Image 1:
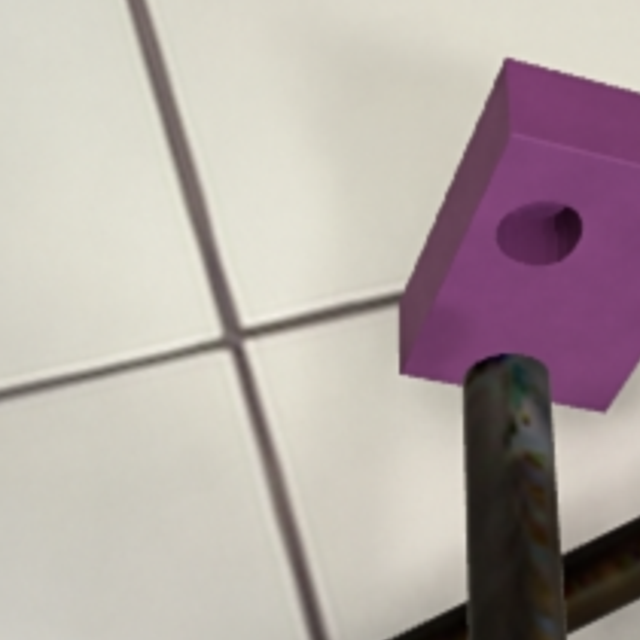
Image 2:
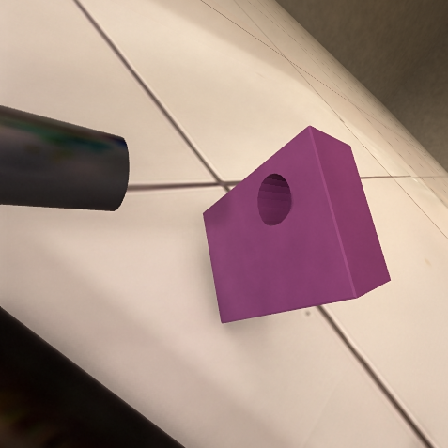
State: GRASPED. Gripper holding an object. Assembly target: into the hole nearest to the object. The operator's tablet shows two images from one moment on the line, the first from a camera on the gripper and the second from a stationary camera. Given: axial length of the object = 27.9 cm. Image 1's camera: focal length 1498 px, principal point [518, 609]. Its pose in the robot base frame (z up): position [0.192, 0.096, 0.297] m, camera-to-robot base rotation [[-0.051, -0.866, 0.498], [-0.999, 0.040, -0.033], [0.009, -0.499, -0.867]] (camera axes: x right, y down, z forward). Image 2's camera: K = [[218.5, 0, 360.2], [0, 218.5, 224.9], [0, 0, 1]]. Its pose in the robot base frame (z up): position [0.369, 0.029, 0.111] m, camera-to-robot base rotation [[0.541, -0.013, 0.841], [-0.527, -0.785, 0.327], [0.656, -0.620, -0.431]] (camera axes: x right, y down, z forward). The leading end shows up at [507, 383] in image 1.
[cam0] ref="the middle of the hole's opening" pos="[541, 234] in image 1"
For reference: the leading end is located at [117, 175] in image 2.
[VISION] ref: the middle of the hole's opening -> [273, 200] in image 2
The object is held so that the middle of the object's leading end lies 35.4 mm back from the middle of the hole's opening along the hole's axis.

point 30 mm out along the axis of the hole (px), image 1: [549, 344]
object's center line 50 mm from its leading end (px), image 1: [517, 589]
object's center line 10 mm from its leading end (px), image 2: [43, 163]
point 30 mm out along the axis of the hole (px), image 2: [161, 189]
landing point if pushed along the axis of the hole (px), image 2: [257, 192]
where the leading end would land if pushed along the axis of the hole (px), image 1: [499, 252]
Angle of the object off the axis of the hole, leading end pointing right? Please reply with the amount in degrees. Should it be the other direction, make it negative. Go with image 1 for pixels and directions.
1
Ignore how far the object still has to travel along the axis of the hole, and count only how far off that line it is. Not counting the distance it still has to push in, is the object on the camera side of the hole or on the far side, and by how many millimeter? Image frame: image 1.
On the far side, 4.5 mm.
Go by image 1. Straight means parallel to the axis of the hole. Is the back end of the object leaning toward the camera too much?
Yes
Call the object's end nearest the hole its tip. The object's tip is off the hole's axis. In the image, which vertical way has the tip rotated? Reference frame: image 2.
Down
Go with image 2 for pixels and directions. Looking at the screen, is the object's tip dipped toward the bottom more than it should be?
Yes
